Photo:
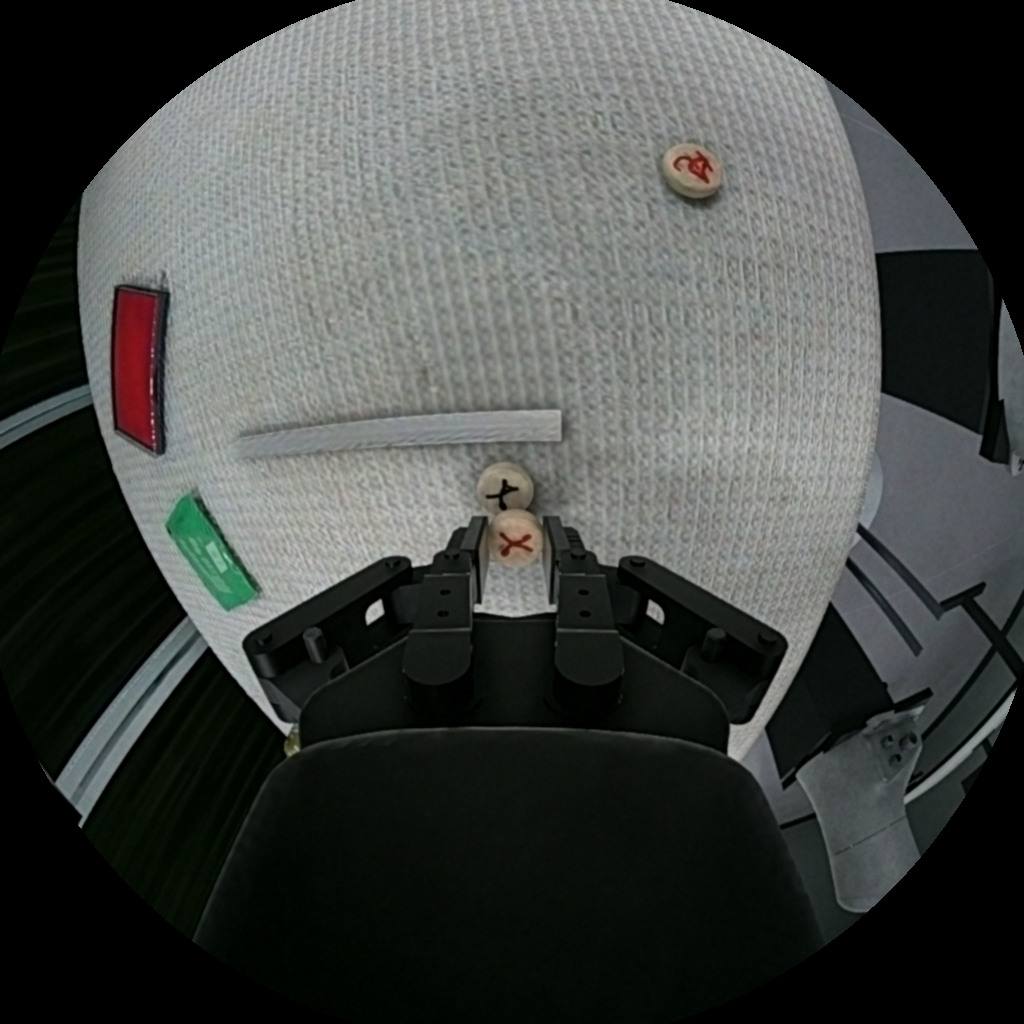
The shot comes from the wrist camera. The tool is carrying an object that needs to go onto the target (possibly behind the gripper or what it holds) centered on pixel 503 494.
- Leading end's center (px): (515, 532)
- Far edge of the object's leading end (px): (509, 554)
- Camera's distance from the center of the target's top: 16.2 cm
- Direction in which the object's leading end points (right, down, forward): [0.01, -0.39, 0.92]
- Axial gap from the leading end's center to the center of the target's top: 4.7 mm
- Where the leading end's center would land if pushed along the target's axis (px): (516, 527)
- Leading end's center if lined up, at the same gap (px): (501, 499)
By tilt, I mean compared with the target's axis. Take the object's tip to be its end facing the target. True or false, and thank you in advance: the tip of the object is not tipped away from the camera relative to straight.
False
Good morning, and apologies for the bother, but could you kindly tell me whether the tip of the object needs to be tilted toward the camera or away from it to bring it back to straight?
Toward
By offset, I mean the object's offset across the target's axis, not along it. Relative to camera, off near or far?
Far
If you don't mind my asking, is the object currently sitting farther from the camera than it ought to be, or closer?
farther
